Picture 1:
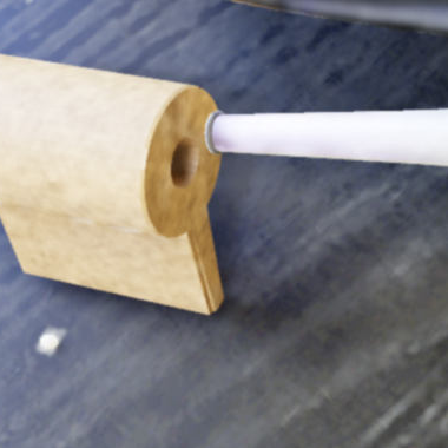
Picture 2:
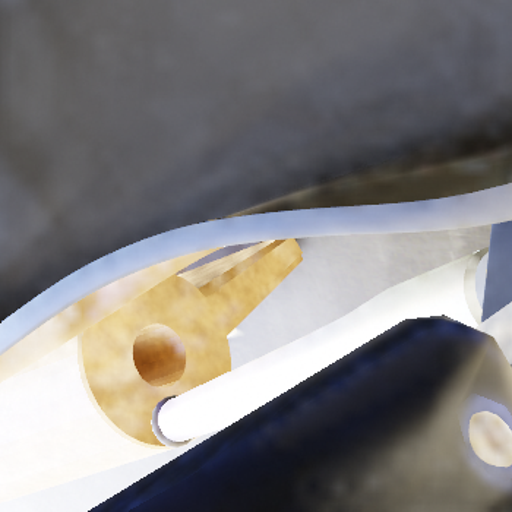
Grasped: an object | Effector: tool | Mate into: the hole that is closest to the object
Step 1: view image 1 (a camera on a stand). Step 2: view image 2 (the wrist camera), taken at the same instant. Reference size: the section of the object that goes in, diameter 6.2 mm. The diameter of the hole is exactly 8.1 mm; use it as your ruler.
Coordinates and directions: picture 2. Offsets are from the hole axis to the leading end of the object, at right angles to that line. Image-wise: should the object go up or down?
Up

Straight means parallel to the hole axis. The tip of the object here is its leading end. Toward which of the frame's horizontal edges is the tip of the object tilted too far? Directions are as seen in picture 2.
Toward the bottom edge

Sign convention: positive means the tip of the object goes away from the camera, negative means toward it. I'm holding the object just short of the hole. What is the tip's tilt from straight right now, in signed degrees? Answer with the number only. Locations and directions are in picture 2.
7

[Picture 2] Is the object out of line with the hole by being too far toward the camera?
Yes
